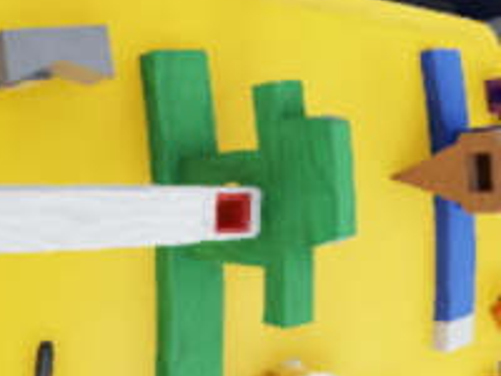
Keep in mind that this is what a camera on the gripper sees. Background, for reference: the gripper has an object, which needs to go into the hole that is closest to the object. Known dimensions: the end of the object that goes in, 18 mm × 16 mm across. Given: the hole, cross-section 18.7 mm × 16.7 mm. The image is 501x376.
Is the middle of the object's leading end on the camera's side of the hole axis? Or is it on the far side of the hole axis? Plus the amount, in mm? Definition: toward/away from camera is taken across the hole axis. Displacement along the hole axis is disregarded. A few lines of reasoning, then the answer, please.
Leading end at (248, 210), hole at (479, 172)
Gap along the axis ≈ 168.7 mm
Pushed straight in, it lands at (475, 173)
Its miss has a component of 3.3 px away from the camera
Scale that way ≈ 1.47 px/mm
Offset = 3.3 / 1.47 = 2.2 mm
=> 2.2 mm to the far side
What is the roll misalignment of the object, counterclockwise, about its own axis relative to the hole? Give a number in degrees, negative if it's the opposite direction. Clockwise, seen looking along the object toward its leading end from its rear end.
-4
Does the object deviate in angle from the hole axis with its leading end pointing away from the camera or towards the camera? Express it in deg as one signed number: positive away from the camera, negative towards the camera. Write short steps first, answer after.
Leading end at (248, 210)
50 mm back along its center line: (156, 213)
If it were straight, that would be at (142, 225)
The difference has a component of 12.9 px towards the camera
At about 1.47 px/mm, that's 12.9 / 1.47 = 8.8 mm
Its rear end leans asin(8.8 / 50) = 10° that way, so its leading end points away from the camera
=> 10
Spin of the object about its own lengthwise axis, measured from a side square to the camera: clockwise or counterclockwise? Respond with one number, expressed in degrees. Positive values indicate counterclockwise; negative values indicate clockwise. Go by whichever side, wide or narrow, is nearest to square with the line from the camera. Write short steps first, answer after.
Across its leading end, its midline runs from (247, 232) to (249, 189)
Square to the camera, that would run from (248, 232) to (247, 189)
So it's rolled about 5° clockwise
=> -5
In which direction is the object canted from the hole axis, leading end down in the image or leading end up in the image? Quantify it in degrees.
4° down
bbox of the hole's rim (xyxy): [465, 152, 492, 192]
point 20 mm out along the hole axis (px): (459, 176)
